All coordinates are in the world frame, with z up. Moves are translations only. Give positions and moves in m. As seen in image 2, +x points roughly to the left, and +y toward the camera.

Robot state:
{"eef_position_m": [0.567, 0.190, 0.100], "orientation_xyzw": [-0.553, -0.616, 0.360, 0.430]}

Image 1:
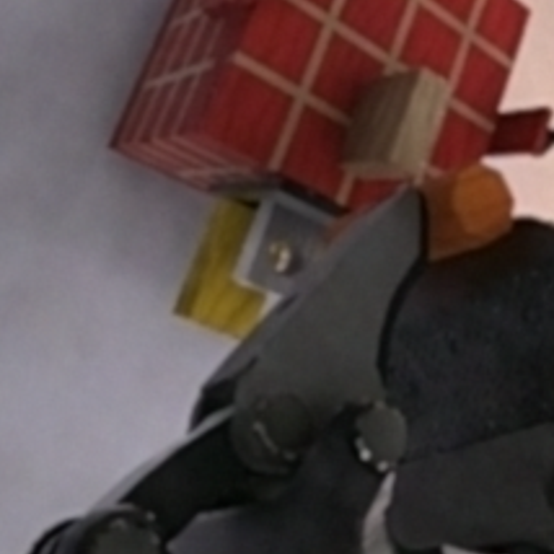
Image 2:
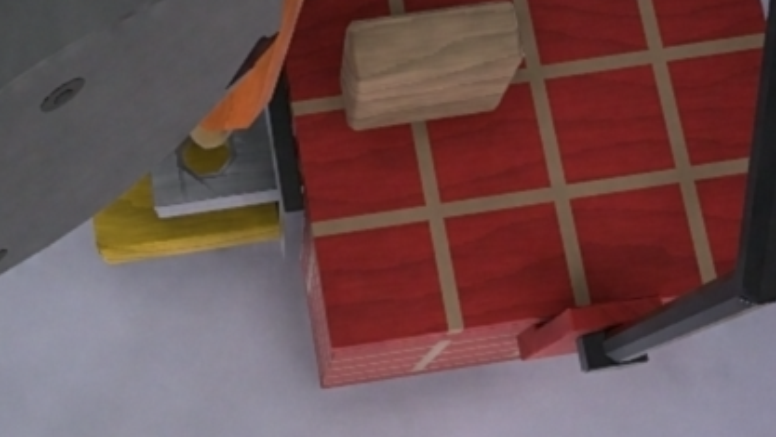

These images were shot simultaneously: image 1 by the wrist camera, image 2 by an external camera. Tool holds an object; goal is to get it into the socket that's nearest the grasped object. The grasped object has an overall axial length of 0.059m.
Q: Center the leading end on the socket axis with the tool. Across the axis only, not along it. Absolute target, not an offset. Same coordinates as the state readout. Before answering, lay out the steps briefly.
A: Now at [0.567, 0.190, 0.100]
Move by [0.001, -0.002, 0.000]
x: 0.567 + 0.001 = 0.568
y: 0.190 - 0.002 = 0.188
z: 0.100 + 0.000 = 0.100
Final answer: [0.568, 0.188, 0.100]
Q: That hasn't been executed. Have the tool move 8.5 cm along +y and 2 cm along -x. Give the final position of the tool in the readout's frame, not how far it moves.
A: [0.547, 0.275, 0.100]
